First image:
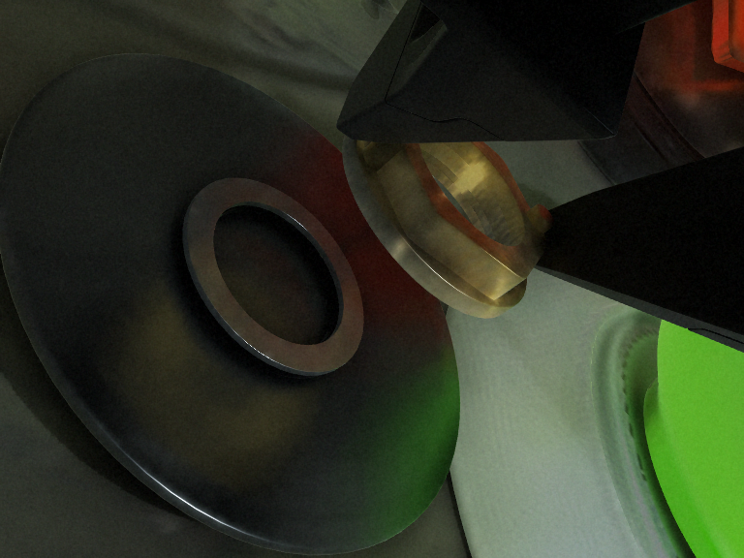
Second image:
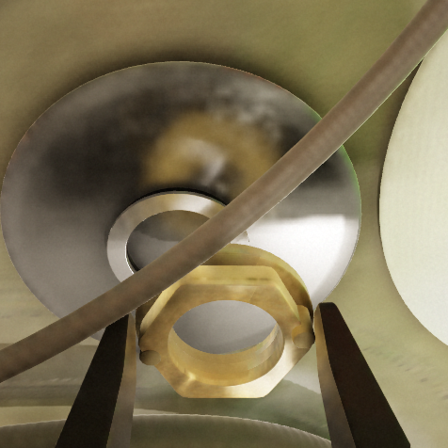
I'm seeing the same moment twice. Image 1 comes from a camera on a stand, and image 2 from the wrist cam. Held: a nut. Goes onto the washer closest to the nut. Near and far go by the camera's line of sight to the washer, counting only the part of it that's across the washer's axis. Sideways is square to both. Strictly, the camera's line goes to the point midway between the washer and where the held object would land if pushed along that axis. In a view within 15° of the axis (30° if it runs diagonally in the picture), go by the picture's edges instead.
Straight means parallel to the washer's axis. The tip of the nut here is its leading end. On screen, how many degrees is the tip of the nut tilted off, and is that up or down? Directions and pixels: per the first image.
3°, down
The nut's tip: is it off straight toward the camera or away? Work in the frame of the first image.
Toward, by 2°.
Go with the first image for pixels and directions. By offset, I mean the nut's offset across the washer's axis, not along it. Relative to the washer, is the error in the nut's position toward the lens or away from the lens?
Away from the lens
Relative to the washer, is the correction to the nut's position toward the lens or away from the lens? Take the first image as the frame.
Toward the lens
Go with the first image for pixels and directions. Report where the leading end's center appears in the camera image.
(431, 216)
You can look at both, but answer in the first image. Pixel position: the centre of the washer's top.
(282, 270)
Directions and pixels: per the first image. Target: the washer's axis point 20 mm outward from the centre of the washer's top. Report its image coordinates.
(349, 218)
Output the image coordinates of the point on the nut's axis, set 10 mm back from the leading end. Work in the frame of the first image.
(470, 185)
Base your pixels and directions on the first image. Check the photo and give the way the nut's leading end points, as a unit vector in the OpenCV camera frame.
[-0.67, 0.54, 0.51]
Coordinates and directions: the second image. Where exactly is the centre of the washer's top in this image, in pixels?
(178, 254)
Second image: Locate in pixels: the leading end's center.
(223, 314)
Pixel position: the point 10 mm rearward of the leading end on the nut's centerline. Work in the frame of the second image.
(225, 342)
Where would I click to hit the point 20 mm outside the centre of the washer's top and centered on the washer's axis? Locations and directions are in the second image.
(177, 299)
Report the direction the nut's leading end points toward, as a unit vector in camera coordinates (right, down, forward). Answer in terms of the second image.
[-0.02, -0.48, 0.88]
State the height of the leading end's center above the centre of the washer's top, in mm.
29.4 mm
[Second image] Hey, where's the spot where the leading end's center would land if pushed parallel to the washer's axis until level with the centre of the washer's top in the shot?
(219, 245)
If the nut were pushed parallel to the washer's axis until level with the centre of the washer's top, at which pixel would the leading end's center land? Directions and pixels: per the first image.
(330, 290)
